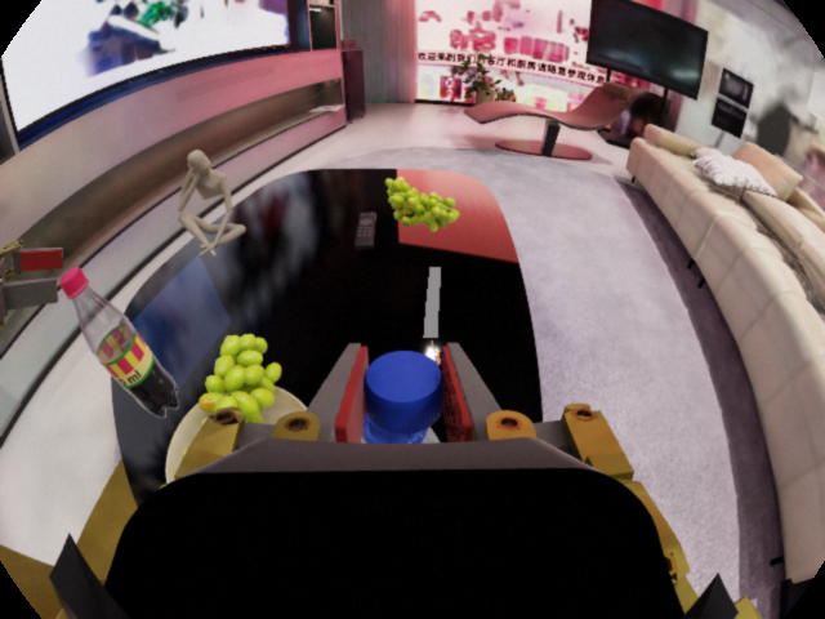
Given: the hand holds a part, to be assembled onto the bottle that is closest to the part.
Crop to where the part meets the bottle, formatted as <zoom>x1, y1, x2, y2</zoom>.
<zoom>310, 360, 450, 500</zoom>
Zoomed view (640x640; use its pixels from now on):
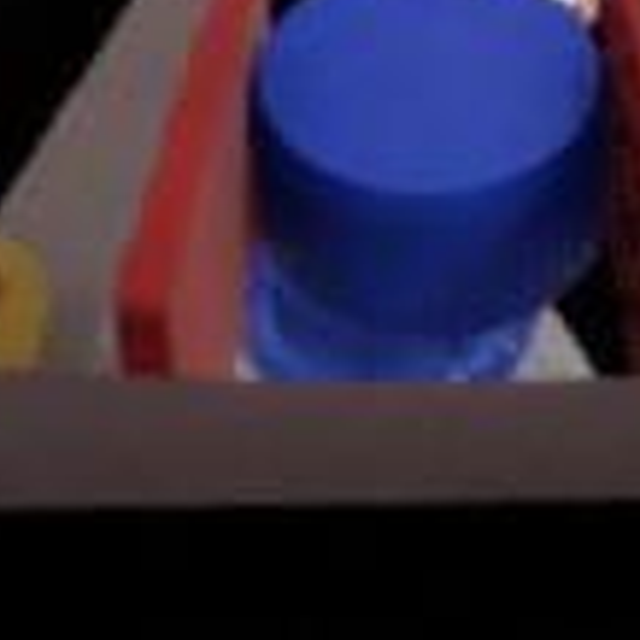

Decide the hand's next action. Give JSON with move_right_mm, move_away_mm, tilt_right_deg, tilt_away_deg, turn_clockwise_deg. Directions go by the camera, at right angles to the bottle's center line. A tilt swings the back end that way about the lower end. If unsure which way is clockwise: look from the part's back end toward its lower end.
{"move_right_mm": -5.1, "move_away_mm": 5.2, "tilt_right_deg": -1, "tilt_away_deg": -12, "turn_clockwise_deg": 0}
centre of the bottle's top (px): (375, 210)
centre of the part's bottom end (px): (432, 199)
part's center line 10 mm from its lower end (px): (430, 119)
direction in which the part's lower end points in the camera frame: [0.00, 0.84, 0.54]
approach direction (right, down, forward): [0.01, 0.72, 0.69]
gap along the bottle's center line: 10 mm
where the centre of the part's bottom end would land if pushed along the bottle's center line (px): (435, 254)
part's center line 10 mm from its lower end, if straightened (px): (429, 138)
